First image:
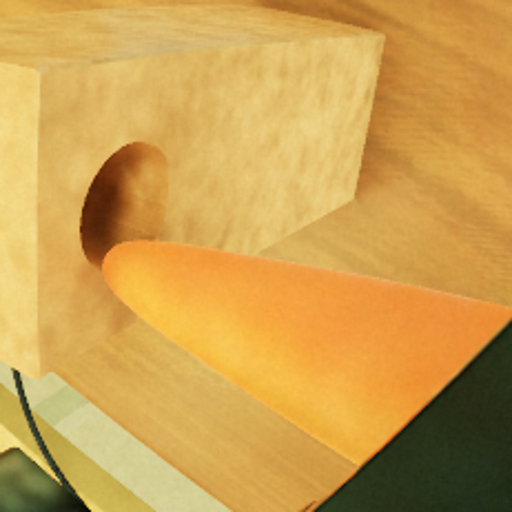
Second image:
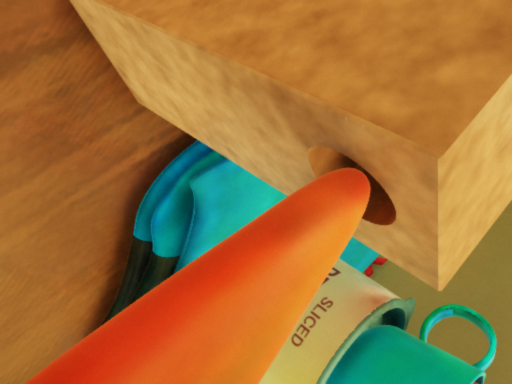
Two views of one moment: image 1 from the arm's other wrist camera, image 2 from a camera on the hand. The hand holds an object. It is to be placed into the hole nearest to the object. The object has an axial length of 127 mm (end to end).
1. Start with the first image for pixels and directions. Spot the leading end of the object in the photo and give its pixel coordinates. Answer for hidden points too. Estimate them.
(107, 259)
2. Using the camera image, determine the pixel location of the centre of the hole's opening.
(128, 208)
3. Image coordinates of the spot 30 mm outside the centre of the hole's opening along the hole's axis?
(322, 281)
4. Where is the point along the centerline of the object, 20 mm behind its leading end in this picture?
(232, 311)
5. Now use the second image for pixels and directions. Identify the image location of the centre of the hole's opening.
(349, 186)
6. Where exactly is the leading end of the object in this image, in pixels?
(362, 174)
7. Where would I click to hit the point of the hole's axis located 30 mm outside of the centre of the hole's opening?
(231, 319)
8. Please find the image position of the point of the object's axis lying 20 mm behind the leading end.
(274, 263)
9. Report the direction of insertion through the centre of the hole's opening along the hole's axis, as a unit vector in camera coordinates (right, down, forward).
[0.67, -0.70, 0.25]
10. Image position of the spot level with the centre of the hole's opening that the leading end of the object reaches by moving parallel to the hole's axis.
(362, 174)
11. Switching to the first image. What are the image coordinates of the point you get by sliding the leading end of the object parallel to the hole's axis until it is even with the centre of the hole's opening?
(107, 259)
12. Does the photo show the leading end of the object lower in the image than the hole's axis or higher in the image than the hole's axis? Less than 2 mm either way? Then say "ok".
Lower
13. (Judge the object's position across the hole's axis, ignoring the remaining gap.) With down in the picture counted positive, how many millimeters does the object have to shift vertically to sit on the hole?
-7 mm
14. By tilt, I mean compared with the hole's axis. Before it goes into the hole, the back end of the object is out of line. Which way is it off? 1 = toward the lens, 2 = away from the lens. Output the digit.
2
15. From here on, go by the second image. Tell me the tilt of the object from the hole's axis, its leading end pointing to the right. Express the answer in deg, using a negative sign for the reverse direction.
3
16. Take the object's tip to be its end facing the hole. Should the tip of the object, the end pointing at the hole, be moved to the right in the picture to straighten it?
No
